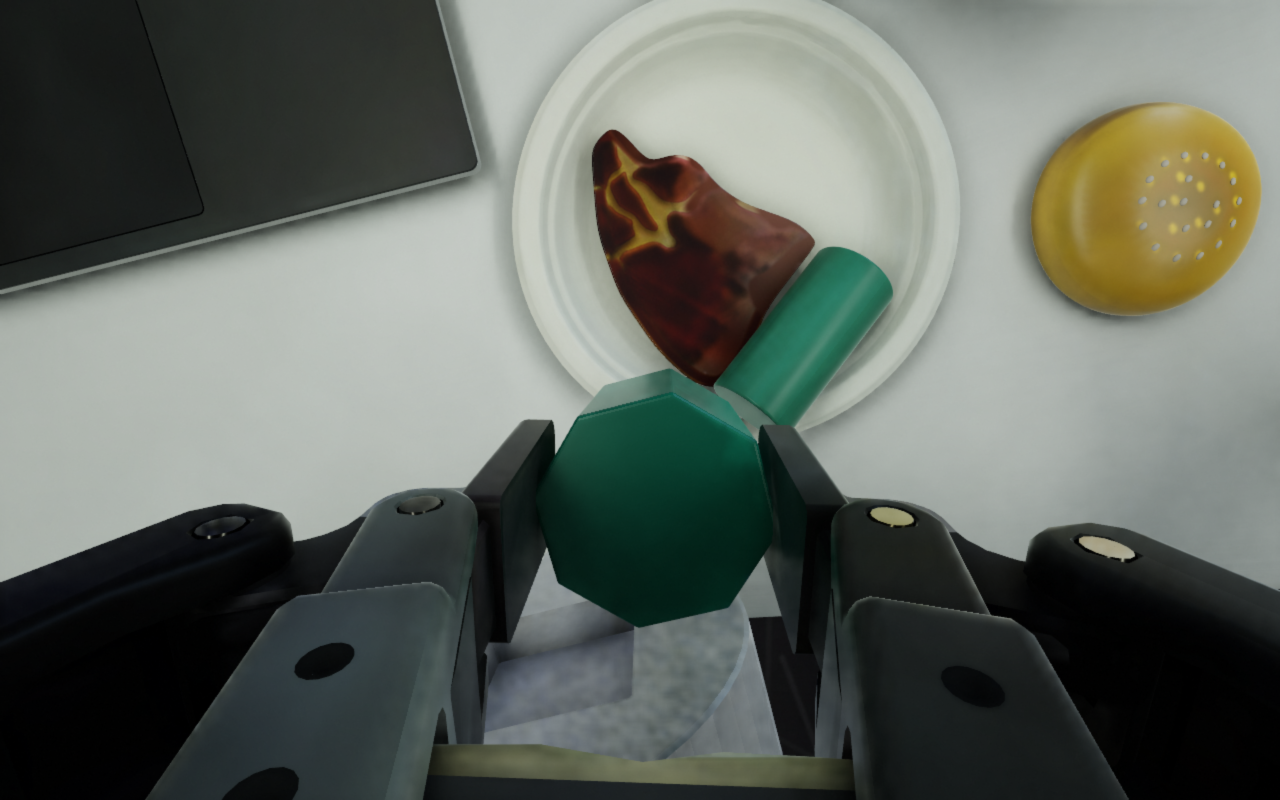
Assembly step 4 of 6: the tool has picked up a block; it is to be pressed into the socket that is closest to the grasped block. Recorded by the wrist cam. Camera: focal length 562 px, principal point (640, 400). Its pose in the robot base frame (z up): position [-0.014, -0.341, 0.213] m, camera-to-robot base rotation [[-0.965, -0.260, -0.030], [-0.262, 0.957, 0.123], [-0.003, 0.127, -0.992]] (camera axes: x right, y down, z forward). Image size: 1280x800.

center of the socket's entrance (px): (546, 655)
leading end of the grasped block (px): (680, 566)
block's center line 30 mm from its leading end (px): (642, 425)
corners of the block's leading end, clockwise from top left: (639, 537), (716, 519), (738, 607), (629, 631)
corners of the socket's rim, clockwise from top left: (487, 625), (635, 588), (631, 697), (422, 747)
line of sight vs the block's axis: 65 degrees
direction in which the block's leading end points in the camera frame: [0.26, 0.96, 0.14]
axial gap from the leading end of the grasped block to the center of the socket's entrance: 15.9 mm
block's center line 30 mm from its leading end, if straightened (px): (642, 425)
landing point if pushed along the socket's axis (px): (699, 637)
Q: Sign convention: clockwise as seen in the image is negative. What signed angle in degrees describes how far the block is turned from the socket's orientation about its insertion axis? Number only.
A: -2
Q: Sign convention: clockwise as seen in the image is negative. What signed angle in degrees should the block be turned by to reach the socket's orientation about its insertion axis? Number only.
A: 2
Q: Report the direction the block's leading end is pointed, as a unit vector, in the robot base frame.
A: [-0.50, 0.87, -0.01]
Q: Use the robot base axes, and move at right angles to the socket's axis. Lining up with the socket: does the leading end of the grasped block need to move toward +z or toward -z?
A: -z
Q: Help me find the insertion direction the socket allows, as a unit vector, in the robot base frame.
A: [-0.50, 0.87, 0.00]
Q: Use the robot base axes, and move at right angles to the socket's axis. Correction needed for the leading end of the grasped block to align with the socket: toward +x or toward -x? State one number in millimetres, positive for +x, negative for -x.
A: 29.5
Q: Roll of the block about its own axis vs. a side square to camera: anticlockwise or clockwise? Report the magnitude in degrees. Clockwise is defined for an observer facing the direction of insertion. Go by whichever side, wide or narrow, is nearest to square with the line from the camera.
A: clockwise, 5 degrees
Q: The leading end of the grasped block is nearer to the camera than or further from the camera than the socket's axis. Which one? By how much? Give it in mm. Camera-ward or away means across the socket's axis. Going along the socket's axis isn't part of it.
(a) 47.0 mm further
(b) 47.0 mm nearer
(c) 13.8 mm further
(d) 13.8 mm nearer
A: d
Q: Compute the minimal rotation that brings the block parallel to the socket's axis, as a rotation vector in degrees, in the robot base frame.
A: [1, 0, 0]
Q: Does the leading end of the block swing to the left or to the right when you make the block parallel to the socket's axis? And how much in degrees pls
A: 0 degrees
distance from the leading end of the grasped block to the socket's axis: 34.8 mm
